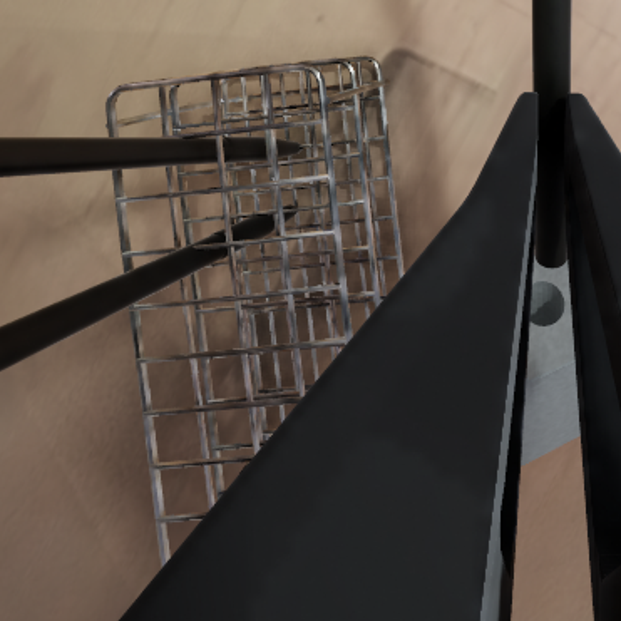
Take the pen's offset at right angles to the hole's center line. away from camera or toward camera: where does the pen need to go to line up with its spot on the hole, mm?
away from camera, 4.8 mm
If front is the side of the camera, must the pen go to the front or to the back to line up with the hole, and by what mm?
To the back, 4.8 mm.
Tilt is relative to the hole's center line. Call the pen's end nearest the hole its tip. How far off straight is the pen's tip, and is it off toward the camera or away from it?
14°, toward the camera
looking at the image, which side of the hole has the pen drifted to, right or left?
right
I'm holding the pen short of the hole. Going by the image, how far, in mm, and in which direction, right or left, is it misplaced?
1.9 mm, right
